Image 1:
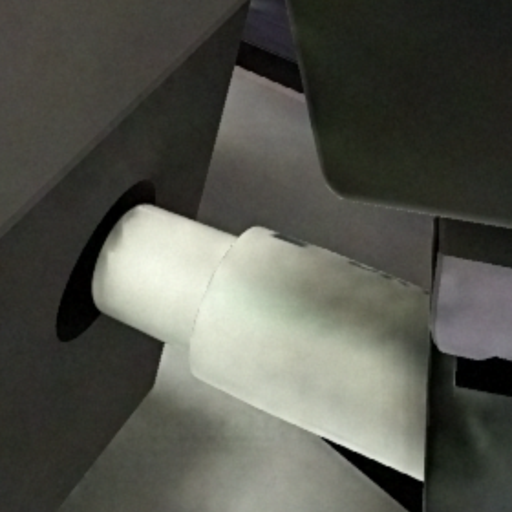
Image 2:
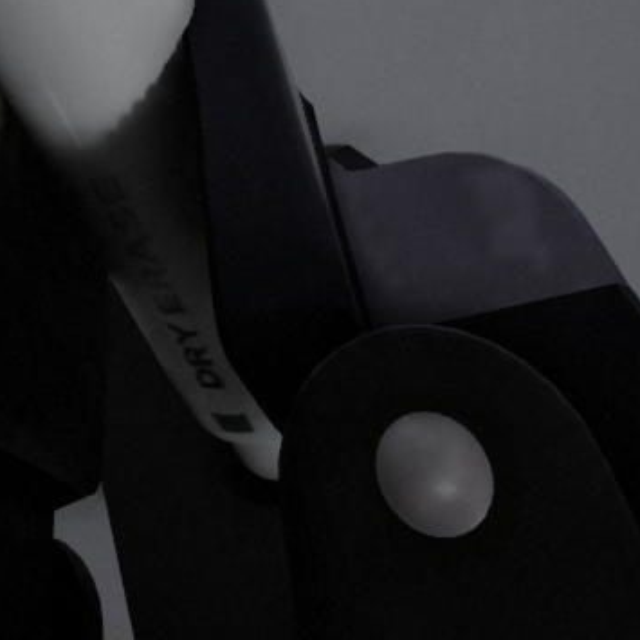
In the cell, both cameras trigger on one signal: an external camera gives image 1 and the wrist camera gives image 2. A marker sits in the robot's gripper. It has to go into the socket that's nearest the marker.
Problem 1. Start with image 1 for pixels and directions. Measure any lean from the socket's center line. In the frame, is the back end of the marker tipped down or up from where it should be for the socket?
up
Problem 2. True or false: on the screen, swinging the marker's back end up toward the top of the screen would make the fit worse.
True
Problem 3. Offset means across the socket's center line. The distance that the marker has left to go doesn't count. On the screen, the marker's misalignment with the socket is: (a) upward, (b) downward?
(a) upward
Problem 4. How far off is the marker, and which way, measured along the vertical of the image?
1.2 mm toward the top
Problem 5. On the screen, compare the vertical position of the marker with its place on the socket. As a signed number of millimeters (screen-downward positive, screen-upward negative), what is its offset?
-1.2 mm
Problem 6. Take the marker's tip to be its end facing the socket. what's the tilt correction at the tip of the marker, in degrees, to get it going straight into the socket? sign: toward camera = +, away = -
+7°
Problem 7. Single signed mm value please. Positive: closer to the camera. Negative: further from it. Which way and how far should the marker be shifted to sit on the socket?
-1.0
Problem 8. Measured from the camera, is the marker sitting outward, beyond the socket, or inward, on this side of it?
Inward
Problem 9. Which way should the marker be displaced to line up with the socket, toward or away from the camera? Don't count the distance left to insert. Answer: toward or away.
away
